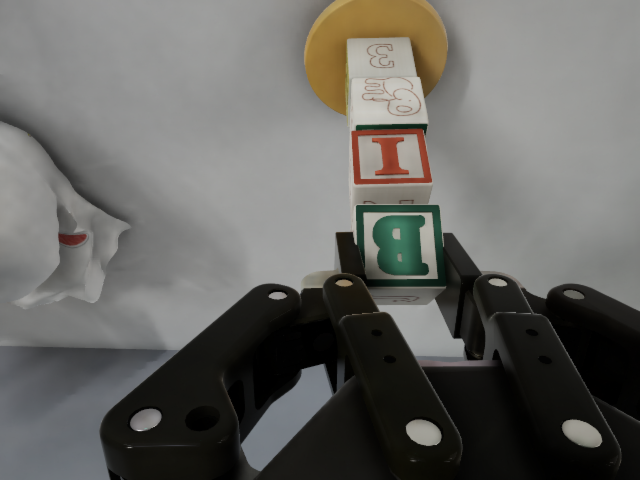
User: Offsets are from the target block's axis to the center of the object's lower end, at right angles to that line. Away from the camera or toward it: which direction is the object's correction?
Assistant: Away from the camera.
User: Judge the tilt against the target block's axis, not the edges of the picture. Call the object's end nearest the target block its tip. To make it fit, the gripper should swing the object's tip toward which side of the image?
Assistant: Left
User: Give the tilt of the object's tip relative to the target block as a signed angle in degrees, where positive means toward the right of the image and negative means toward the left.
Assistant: +3°
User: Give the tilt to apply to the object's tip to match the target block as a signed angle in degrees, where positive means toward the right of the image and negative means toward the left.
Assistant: -3°
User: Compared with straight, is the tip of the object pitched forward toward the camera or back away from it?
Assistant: The tip is pitched forward toward the camera.
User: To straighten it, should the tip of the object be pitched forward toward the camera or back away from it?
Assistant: The tip should be pitched back away from the camera.
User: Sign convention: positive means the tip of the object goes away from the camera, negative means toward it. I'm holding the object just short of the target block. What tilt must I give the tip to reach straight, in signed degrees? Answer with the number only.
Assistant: 15
